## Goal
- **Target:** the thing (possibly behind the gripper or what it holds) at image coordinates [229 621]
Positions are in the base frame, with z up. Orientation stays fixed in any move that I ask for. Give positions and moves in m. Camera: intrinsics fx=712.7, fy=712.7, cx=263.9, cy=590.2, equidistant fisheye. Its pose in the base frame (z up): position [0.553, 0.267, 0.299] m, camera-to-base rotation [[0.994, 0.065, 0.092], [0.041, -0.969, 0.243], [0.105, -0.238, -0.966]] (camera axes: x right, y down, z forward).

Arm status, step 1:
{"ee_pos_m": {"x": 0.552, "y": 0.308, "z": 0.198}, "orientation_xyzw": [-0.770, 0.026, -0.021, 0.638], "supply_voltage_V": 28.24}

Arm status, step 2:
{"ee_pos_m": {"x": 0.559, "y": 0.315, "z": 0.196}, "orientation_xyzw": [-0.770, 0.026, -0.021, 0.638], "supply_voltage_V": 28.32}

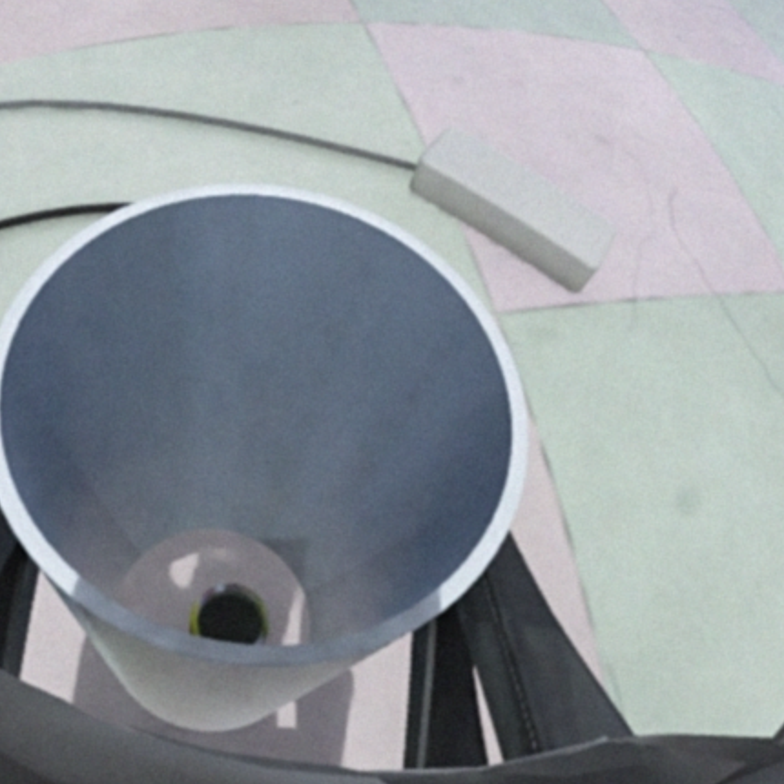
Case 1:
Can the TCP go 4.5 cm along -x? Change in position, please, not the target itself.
{"x": -0.045, "y": 0.000, "z": 0.000}
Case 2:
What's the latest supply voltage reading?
28.32 V
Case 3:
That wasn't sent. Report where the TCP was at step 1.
{"x": 0.552, "y": 0.308, "z": 0.198}
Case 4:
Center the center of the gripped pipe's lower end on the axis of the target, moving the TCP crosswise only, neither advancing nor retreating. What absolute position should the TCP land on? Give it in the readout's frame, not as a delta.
{"x": 0.564, "y": 0.316, "z": 0.196}
